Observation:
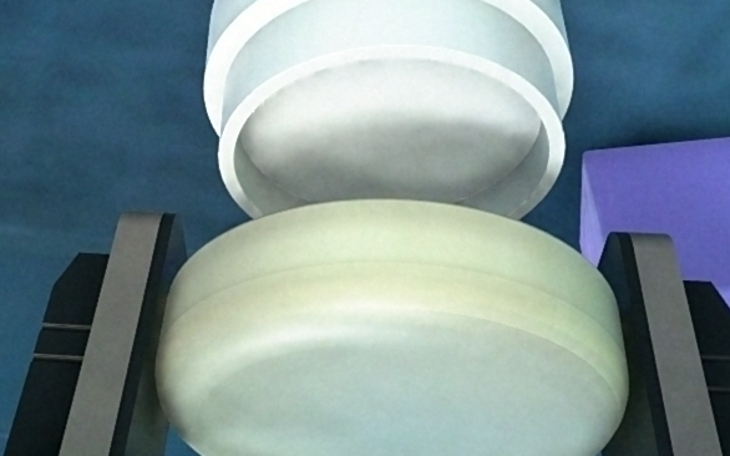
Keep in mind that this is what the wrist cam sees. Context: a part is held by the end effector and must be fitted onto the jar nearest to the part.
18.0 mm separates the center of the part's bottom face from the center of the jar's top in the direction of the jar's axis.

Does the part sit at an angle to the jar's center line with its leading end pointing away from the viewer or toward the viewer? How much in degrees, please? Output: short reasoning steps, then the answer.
If it were straight, the part would be seen about 61° from end-on
It's seen about 61° from end-on
Its tail end leans 61 - 61 = 0°
=> 0°
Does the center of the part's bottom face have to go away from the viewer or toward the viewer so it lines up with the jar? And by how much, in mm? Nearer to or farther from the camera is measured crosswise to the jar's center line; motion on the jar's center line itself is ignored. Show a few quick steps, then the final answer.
Leading end at (389, 327), jar at (390, 165)
Gap along the axis ≈ 18.0 mm
Pushed straight on, it lands at (384, 207)
Its miss has a component of 42.2 px away from the viewer
Scale that way ≈ 4.49 px/mm
Offset = 42.2 / 4.49 = 9.4 mm
=> 9.4 mm toward
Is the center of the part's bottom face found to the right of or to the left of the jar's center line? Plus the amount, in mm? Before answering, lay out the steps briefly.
Leading end at (389, 327), jar at (390, 165)
Gap along the axis ≈ 18.0 mm
Pushed straight on, it lands at (384, 207)
Its miss has a component of 7.9 px to the left
Scale that way ≈ 7.62 px/mm
Offset = 7.9 / 7.62 = 1.0 mm
=> 1.0 mm left
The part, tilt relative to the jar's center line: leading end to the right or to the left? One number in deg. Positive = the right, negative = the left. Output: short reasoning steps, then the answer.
Leading end at (389, 327)
10 mm back along its center line: (388, 402)
If it were straight, that would be at (393, 403)
The difference has a component of 4.6 px to the left
At about 8.5 px/mm, that's 4.6 / 8.5 = 0.5 mm
Its tail end leans asin(0.5 / 10) = 3° that way, so its leading end points to the right
=> +3
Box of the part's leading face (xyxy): [167, 195, 618, 422]
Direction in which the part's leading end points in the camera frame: [0.05, -0.76, 0.64]
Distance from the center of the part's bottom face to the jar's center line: 9.5 mm
